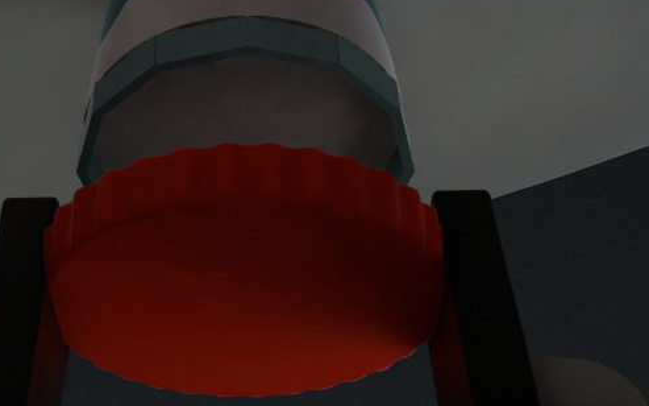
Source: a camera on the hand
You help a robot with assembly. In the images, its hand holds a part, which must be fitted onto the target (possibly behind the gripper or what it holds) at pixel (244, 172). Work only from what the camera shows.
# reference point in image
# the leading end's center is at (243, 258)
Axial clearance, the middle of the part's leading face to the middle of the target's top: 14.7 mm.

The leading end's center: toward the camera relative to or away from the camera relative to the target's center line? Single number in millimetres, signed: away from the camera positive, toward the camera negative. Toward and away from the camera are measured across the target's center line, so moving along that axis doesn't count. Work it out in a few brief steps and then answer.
Leading end at (243, 258), target at (244, 172)
Gap along the axis ≈ 14.7 mm
Pushed straight on, it lands at (241, 173)
Its miss has a component of 1.5 px away from the camera
Scale that way ≈ 4.93 px/mm
Offset = 1.5 / 4.93 = 0.3 mm
Answer: +0.3
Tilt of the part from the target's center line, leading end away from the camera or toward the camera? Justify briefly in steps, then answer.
If it were straight, the part would be seen about 52° from end-on
It's seen about 59° from end-on
Its back end leans 59 - 52 = 7° away from the camera, so its leading end points toward the camera
Answer: toward
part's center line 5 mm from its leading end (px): (243, 292)
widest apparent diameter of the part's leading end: 407 px
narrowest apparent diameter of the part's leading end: 210 px
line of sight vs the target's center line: 48 deg
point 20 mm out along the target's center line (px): (248, 290)
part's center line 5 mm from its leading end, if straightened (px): (244, 289)
